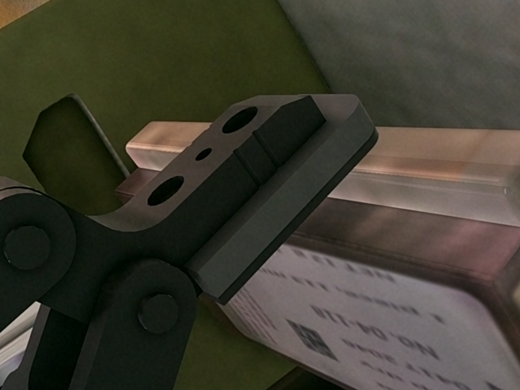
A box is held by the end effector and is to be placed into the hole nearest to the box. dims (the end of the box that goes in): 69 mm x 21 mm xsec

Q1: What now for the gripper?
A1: Swing the box's back end 15.7 degrees left, pivoting on its leading end. Roll it 7.7 degrees clockwise, as seen from its back end. Shift the box 22.8 mm left and 5.4 mm toward the top of the picture. Then slide it straight in.
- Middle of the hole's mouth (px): [111, 217]
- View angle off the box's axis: 31.2 degrees
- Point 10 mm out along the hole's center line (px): [115, 221]
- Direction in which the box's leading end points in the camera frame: [-0.51, -0.06, 0.86]
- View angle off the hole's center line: 9.4 degrees

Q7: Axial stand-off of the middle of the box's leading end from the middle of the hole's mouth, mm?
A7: Hard to tell from nearly end-on: about 0 to 15 mm. A look from the side would settle it.
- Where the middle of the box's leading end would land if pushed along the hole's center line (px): [190, 234]
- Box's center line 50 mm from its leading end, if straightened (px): [257, 271]
